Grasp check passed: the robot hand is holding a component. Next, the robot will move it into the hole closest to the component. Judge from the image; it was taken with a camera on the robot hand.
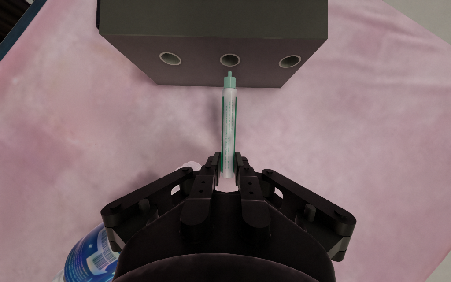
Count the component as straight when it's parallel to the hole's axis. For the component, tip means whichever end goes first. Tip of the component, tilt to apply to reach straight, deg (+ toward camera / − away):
-13°

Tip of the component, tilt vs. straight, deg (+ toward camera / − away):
13°

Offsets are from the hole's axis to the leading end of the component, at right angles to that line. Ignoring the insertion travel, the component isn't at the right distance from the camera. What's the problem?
It's too far from the camera.
